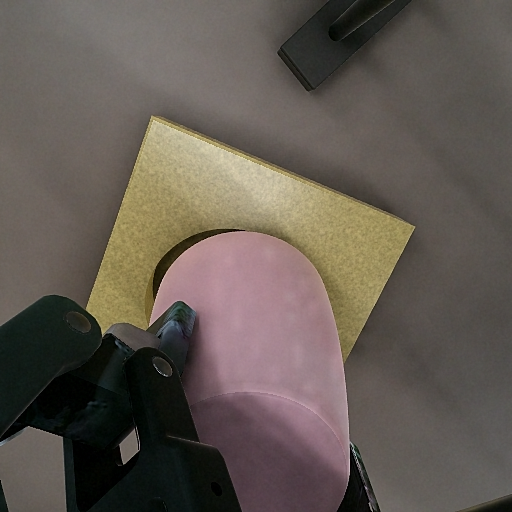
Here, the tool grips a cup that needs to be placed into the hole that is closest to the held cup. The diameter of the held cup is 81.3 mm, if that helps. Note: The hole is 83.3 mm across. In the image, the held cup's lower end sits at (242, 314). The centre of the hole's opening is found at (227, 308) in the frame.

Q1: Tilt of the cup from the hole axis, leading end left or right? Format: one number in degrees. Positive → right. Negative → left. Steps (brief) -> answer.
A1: Leading end at (242, 314)
50 mm back along its center line: (243, 369)
If it were straight, that would be at (245, 370)
The difference has a component of 2.3 px left
At about 2.74 px/mm, that's 2.3 / 2.74 = 0.8 mm
Its rear end leans asin(0.8 / 50) = 1° that way, so its leading end points right
Answer: 1
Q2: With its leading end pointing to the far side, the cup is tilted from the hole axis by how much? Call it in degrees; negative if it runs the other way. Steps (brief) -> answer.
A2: Leading end at (242, 314)
50 mm back along its center line: (243, 369)
If it were straight, that would be at (245, 370)
The difference has a component of 0.9 px to the near side
At about 2.42 px/mm, that's 0.9 / 2.42 = 0.4 mm
Its rear end leans asin(0.4 / 50) = 0° that way
Answer: 0
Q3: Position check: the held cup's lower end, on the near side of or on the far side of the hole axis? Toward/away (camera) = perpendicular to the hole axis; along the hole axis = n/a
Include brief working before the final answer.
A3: Leading end at (242, 314), hole at (227, 308)
Gap along the axis ≈ 17.7 mm
Pushed straight in, it lands at (241, 300)
Its miss has a component of 7.3 px to the near side
Scale that way ≈ 1.82 px/mm
Offset = 7.3 / 1.82 = 4.0 mm
Answer: near side
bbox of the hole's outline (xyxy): [144, 228, 307, 379]
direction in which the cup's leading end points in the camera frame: [-0.04, -0.28, 0.96]
